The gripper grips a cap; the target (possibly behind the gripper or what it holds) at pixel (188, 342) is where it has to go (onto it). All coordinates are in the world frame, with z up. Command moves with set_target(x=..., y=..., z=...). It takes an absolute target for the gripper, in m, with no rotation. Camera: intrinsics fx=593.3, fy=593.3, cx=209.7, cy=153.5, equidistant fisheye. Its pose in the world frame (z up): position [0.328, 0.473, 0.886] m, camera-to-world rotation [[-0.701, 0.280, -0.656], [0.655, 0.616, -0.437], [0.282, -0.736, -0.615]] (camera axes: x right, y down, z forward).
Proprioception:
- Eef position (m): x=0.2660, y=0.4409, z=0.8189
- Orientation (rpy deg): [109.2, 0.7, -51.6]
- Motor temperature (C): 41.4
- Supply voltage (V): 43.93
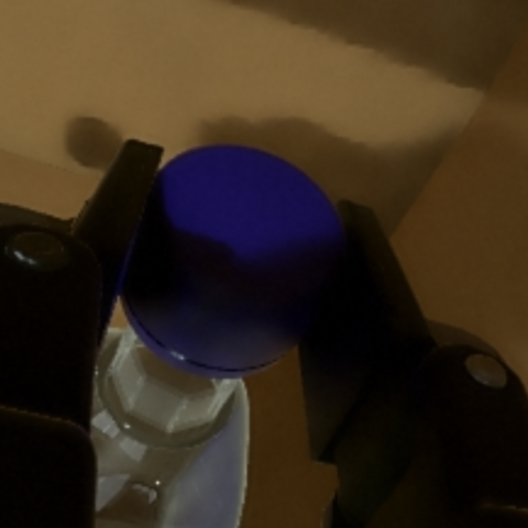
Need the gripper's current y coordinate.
0.4409 m
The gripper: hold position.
set_target(x=0.2660, y=0.4409, z=0.8189)
